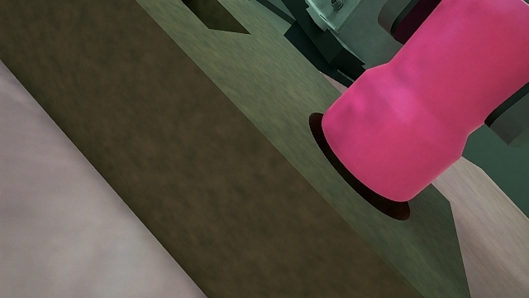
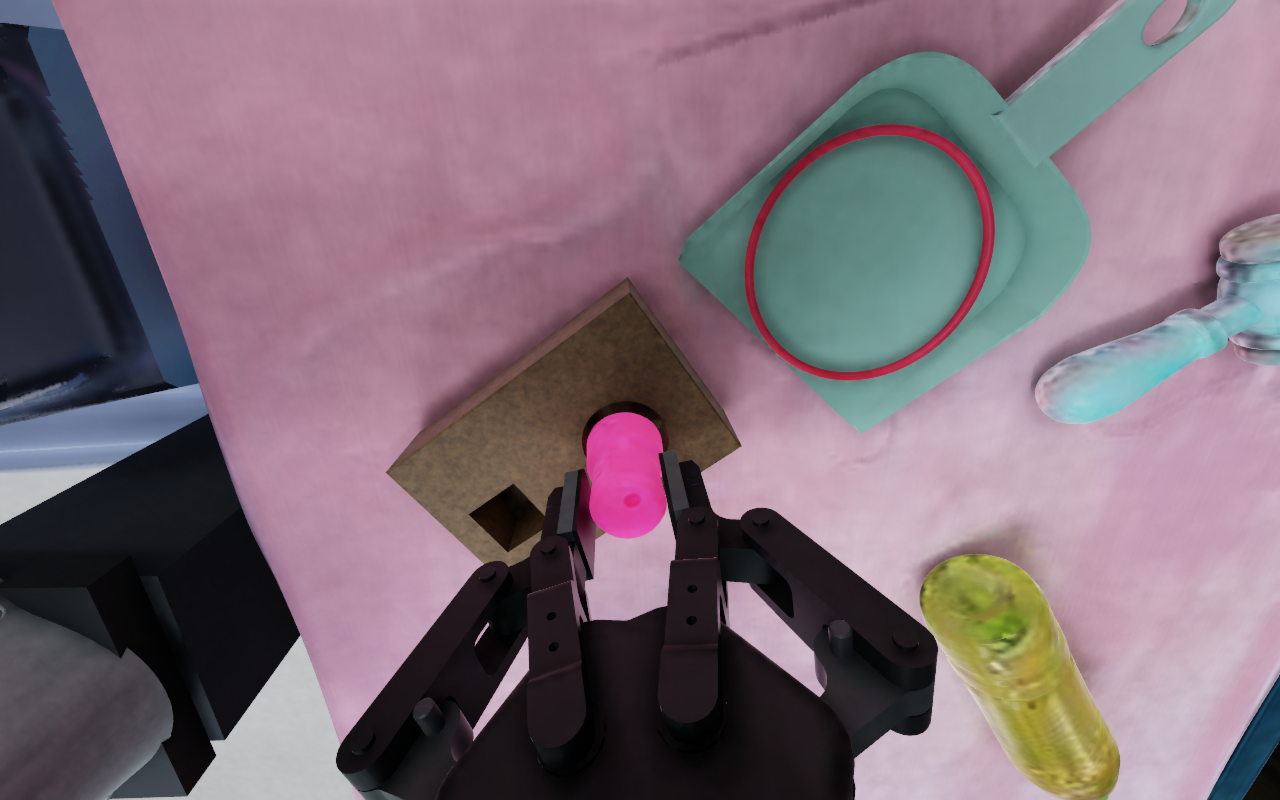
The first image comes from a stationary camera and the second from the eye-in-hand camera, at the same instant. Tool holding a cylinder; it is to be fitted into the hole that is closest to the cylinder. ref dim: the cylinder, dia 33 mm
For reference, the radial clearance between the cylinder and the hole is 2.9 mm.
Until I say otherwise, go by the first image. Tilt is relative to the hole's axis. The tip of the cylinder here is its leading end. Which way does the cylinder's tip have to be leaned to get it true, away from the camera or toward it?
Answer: Toward
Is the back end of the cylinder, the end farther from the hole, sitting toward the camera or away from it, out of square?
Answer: Toward the camera
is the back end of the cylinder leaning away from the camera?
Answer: no
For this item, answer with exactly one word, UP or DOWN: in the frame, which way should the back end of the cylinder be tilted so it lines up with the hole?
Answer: DOWN
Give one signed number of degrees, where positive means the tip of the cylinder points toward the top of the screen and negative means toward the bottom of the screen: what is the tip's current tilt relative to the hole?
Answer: -2
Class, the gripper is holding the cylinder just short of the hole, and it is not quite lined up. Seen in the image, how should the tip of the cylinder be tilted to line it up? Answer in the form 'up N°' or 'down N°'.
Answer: up 2°
